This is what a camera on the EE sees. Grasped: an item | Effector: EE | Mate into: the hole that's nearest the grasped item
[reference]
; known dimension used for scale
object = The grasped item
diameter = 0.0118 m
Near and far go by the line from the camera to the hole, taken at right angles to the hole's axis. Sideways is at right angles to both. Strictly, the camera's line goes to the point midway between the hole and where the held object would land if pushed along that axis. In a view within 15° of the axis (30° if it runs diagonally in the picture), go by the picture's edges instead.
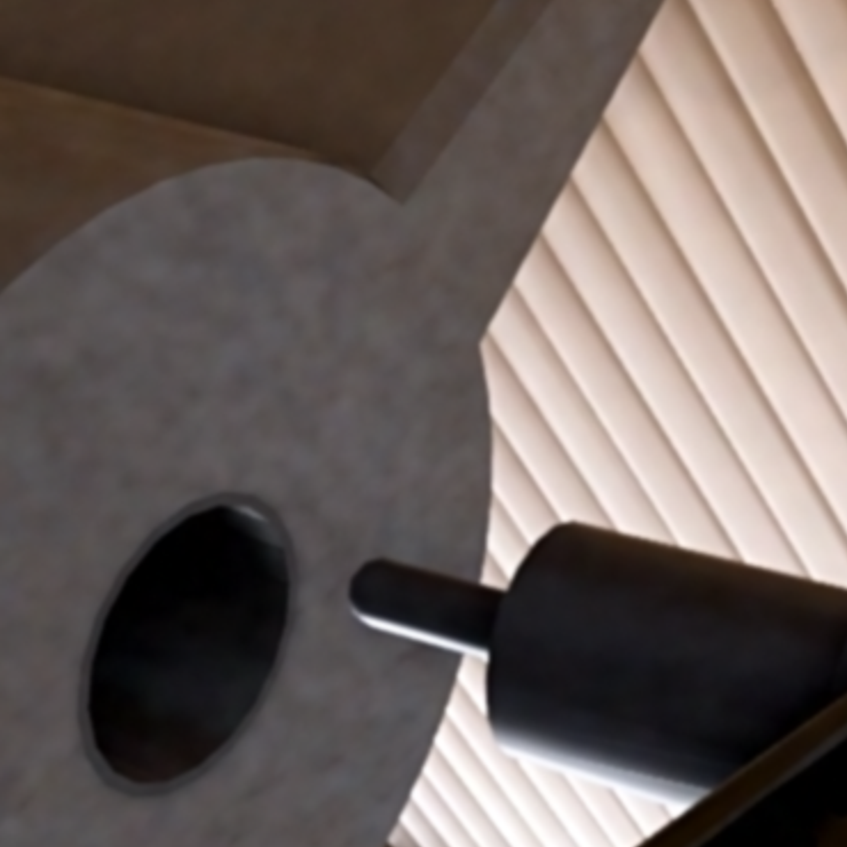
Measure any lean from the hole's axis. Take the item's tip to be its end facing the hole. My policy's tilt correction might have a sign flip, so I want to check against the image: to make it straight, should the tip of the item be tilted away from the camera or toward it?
The tip should be tilted away from the camera.
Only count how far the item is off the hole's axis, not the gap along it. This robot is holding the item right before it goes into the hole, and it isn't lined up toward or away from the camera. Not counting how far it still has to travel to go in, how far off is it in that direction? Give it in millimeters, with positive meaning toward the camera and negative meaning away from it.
+4.4 mm
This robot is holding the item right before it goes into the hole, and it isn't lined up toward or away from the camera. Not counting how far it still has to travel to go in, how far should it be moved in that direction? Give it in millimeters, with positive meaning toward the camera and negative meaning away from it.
-4.4 mm
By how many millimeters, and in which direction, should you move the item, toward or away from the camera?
4.4 mm away from the camera
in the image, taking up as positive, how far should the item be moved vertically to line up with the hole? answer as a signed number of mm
-4.6 mm
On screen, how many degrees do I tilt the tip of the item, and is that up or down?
4°, up
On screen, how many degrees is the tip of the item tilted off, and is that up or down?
4°, down
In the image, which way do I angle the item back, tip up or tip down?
Tip up
